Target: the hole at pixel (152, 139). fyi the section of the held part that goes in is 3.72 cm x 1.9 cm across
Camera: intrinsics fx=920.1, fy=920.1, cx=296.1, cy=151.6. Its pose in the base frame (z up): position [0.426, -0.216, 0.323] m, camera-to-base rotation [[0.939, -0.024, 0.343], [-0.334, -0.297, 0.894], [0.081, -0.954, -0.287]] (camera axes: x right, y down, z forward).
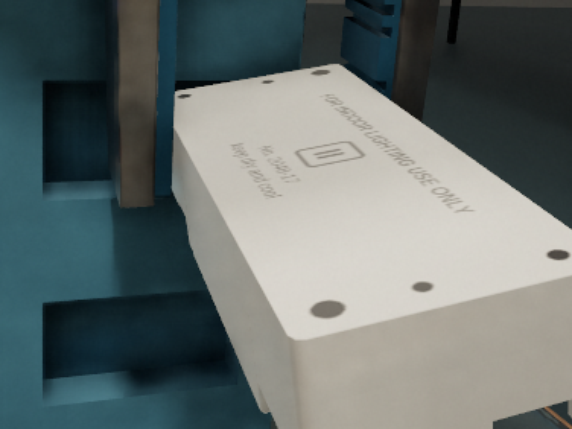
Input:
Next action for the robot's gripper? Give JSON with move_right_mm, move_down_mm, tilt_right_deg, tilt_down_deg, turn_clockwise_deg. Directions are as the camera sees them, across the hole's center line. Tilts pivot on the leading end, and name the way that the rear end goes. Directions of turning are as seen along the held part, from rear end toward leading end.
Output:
{"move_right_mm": -20.0, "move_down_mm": 2.3, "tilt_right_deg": 3, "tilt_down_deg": -1, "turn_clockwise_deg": 11}
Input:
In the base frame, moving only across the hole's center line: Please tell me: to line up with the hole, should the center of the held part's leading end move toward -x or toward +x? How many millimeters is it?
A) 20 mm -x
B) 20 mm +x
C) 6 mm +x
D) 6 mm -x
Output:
A
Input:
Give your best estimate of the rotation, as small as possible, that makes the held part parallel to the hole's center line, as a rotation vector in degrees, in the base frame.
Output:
[-1, 0, 3]
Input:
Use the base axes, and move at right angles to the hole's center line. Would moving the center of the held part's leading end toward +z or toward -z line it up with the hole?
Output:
-z
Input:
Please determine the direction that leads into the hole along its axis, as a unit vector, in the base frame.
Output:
[0.00, 1.00, 0.00]
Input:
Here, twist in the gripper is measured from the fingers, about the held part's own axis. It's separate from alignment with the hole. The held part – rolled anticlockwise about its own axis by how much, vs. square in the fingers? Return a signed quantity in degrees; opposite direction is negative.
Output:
+10
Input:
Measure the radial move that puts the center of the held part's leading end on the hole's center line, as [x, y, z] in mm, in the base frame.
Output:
[-19.7, 0.0, -4.0]
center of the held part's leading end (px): (254, 123)
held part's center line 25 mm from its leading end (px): (288, 164)
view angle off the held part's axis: 22 degrees
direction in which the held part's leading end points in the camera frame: [-0.28, -0.32, 0.91]
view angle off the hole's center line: 20 degrees
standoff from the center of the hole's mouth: 4 mm
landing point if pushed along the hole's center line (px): (249, 118)
